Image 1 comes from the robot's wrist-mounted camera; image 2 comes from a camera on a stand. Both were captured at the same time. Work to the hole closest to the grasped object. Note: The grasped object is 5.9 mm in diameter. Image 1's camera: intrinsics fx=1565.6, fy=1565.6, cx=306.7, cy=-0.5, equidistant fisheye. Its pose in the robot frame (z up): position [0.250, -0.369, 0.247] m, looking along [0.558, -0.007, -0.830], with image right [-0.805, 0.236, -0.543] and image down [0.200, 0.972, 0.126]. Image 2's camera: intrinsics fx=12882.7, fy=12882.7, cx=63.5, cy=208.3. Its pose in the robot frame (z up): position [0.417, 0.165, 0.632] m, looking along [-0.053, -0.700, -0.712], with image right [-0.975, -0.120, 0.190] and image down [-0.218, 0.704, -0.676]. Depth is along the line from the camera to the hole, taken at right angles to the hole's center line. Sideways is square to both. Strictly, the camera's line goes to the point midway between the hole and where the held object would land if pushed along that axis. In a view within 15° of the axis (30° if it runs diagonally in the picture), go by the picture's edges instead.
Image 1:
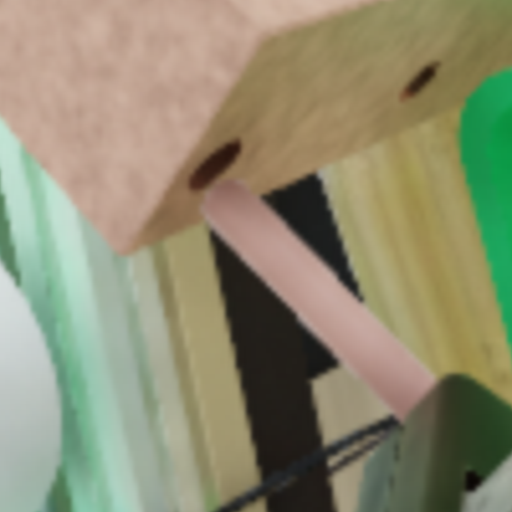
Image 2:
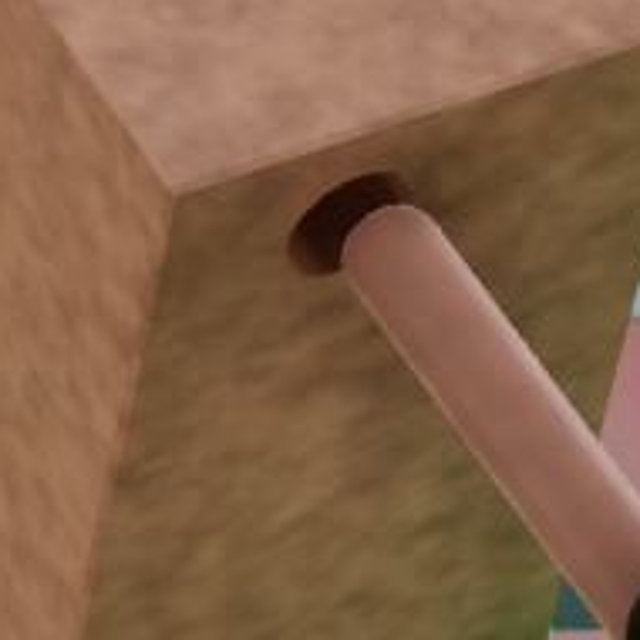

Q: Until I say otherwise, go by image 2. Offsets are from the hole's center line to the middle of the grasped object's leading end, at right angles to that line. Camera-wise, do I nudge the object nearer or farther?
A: farther
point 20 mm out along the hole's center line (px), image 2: (523, 469)

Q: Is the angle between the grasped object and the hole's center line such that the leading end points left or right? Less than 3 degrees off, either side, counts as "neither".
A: neither
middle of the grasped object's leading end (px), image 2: (373, 227)
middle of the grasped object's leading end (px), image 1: (214, 190)
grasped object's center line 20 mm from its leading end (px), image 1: (335, 315)
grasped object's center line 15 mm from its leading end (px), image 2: (509, 411)
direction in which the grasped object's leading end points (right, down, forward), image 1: [-0.68, -0.65, 0.35]
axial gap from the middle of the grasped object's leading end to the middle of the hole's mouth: 3 mm
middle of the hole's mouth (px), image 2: (349, 223)

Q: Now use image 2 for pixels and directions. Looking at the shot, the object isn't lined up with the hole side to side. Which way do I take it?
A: Left

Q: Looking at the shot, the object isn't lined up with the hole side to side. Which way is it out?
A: Right
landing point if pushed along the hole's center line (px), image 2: (351, 196)
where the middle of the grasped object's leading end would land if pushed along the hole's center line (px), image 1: (199, 173)
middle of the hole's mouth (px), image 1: (214, 166)
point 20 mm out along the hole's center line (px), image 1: (332, 291)
